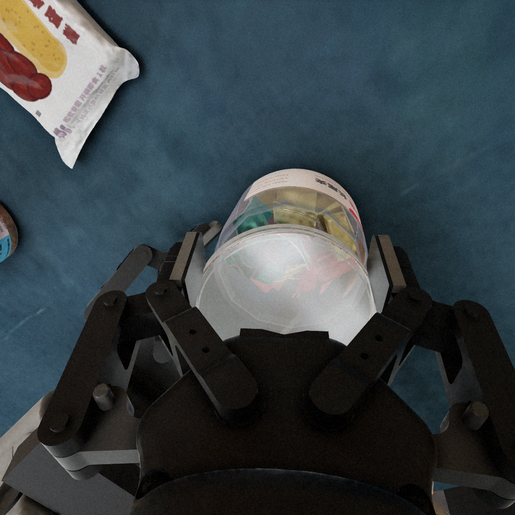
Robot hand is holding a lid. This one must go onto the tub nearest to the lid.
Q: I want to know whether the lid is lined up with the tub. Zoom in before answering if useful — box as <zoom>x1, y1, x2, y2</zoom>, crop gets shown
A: <zoom>140, 110, 400, 370</zoom>
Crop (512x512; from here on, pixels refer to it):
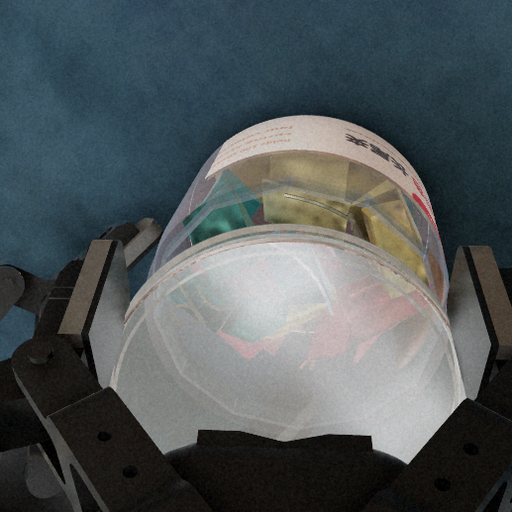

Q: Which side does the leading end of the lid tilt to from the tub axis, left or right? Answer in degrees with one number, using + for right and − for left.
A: -5

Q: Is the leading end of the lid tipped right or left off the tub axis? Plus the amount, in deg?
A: 5° left

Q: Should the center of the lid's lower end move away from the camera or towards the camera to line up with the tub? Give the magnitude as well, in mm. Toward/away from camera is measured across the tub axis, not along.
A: 3.9 mm towards

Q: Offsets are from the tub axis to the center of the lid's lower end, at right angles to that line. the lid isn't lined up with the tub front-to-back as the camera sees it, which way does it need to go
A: forward, toward the camera

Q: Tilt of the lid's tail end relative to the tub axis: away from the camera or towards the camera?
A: Towards

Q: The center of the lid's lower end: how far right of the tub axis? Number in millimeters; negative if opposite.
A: -0.3

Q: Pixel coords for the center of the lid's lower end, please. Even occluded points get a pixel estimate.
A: (282, 391)

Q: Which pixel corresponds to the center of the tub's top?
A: (293, 319)

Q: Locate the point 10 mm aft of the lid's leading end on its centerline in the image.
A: (283, 410)

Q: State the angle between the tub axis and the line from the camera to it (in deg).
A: 34

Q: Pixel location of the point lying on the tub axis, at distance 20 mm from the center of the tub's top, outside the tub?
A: (288, 357)

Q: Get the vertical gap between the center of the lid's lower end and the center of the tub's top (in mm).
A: 31.2

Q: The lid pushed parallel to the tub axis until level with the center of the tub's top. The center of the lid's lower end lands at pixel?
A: (291, 329)

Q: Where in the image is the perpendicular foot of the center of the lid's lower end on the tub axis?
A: (284, 380)
